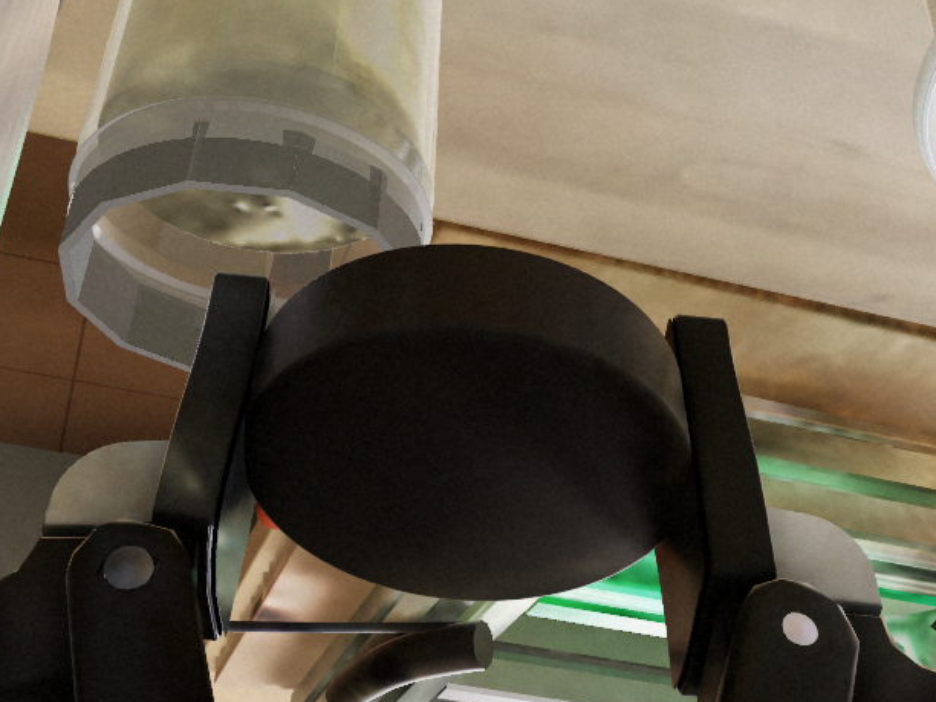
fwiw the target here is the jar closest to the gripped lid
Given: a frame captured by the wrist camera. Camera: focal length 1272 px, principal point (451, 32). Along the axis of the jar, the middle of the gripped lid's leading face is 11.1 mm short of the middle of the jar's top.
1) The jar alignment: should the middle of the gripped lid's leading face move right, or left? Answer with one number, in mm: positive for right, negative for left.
-30

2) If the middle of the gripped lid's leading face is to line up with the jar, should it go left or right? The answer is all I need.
Left

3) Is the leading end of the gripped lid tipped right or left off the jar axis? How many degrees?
Right, 1°

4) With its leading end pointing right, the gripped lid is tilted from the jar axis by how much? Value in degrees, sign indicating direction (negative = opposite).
1

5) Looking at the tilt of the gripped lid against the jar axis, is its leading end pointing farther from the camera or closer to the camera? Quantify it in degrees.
Farther, 11°

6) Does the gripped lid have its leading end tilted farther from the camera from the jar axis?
Yes

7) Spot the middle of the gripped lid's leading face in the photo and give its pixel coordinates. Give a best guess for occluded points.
(467, 390)

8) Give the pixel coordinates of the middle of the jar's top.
(238, 292)

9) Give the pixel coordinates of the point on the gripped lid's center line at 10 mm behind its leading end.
(465, 458)

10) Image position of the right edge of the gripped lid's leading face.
(677, 412)

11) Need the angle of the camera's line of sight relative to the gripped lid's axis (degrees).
51°

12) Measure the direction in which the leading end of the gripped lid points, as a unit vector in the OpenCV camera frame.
[0.04, -0.57, 0.82]

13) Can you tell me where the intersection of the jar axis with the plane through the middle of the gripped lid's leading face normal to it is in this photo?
(224, 370)

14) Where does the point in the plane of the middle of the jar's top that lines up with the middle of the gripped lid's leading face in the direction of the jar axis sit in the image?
(470, 312)

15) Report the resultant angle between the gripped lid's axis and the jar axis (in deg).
11°
